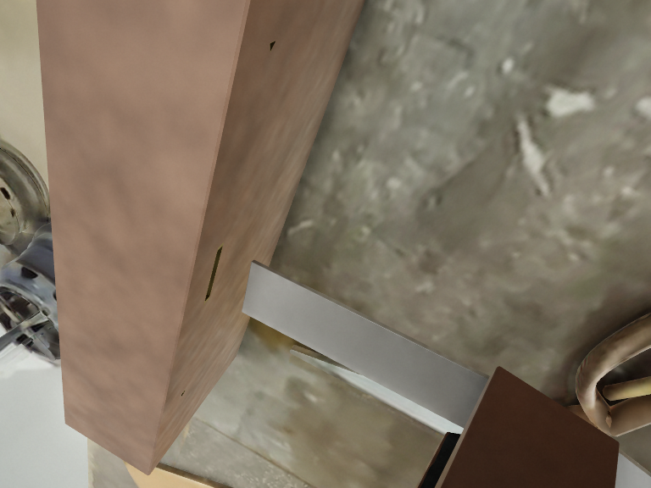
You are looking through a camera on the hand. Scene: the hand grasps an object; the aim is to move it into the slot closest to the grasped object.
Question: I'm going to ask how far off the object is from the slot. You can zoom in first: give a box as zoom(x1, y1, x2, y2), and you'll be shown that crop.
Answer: zoom(150, 108, 530, 488)
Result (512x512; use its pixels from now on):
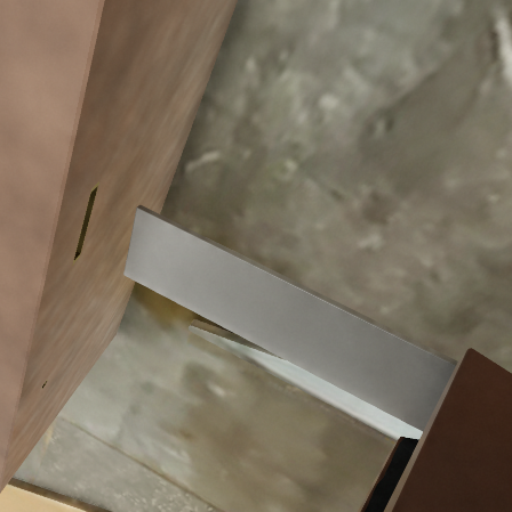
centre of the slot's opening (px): (85, 225)
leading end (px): (130, 240)
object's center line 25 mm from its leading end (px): (238, 297)
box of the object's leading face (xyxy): [121, 204, 139, 273]
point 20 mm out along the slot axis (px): (173, 275)

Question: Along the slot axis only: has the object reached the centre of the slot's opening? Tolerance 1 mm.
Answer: no
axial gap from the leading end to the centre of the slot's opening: 8.1 mm
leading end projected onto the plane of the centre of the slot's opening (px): (96, 220)
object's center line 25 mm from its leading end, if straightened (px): (237, 301)

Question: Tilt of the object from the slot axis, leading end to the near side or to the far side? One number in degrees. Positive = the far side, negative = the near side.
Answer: 6.7

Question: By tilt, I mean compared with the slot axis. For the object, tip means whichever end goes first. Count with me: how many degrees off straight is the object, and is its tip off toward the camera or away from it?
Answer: 6.7 degrees, away from the camera.

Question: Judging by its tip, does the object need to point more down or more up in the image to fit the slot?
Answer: up

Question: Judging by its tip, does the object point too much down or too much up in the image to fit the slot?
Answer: down

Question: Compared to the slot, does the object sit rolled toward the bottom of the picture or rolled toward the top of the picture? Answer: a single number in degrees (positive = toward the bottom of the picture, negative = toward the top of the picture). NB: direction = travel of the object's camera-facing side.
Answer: -4.5

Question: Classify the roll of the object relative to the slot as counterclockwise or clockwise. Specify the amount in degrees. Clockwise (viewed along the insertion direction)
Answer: 4.5 degrees clockwise

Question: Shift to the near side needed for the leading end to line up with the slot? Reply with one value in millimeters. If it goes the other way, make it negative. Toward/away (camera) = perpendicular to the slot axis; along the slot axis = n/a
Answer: 5.4

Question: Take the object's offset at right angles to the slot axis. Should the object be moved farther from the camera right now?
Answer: No

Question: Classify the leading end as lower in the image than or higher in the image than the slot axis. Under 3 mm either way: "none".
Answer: none

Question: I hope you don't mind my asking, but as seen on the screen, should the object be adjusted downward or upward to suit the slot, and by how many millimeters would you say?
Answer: Downward, 1.8 mm

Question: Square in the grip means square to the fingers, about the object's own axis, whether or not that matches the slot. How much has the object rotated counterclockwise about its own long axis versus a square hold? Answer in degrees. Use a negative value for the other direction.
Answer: -5.1
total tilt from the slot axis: 6.8 degrees
